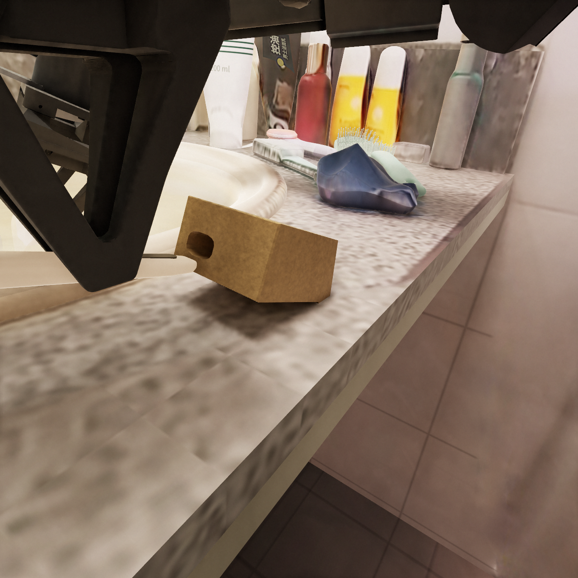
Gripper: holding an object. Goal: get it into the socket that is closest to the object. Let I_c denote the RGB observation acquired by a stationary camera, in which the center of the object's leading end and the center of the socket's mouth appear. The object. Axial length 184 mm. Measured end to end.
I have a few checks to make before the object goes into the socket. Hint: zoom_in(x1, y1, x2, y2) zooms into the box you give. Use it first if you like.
zoom_in(130, 210, 240, 320)
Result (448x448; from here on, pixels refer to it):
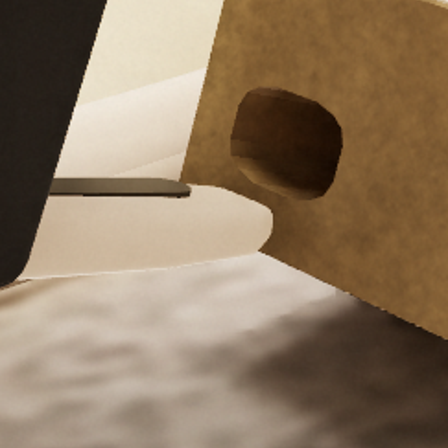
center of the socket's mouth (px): (284, 143)
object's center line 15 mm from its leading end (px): (108, 224)
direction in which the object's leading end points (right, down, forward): [0.64, -0.08, 0.76]
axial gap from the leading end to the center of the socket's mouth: 0.25 cm
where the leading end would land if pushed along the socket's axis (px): (279, 222)
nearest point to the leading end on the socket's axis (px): (264, 139)
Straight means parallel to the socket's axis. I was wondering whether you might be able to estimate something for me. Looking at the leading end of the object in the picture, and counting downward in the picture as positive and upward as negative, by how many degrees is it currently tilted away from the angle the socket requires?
-7°
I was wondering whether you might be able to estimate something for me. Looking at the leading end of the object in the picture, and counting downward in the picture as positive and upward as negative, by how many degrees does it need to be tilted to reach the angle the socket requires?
+7°
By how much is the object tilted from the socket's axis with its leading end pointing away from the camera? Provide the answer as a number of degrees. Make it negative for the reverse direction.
-6
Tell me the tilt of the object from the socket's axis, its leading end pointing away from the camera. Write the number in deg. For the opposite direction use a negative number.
-6
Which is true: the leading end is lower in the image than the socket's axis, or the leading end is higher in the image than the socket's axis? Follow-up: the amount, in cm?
lower, 0.73 cm
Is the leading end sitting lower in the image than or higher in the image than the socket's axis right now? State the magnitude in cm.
lower, 0.73 cm
